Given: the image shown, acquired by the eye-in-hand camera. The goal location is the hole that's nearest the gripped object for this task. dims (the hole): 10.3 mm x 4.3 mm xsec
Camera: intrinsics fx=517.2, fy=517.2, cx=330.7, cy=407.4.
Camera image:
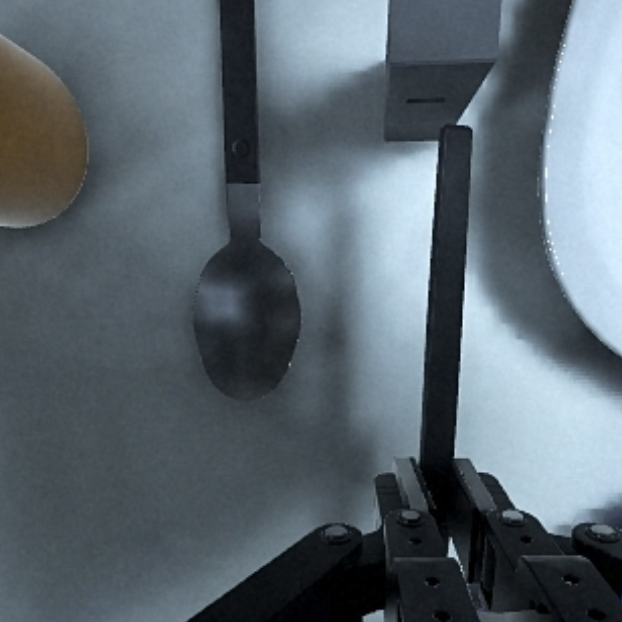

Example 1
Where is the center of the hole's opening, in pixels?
[426, 100]

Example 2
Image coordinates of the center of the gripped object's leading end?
[456, 125]

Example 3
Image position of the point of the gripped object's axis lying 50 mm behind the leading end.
[444, 321]

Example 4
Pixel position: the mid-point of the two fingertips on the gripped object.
[428, 485]

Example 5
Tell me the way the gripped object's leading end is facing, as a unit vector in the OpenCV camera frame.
[0.00, -0.96, -0.28]

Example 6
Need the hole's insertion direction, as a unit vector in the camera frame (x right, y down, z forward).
[-0.01, -0.96, -0.29]

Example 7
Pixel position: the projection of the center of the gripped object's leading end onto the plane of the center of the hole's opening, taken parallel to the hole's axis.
[458, 95]

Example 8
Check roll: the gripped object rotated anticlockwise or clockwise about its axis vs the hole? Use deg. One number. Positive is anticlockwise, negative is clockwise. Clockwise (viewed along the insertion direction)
-25

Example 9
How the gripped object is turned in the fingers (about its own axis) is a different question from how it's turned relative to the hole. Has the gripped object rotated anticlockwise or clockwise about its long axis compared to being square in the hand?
clockwise

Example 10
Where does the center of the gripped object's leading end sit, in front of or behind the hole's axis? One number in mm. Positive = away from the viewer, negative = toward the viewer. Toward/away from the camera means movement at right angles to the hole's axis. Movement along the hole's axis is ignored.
-2.9

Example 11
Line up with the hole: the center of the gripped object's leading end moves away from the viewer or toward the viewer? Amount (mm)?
away, 2.9 mm

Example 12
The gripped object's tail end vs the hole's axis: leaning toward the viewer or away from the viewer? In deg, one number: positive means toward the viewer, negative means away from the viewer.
1
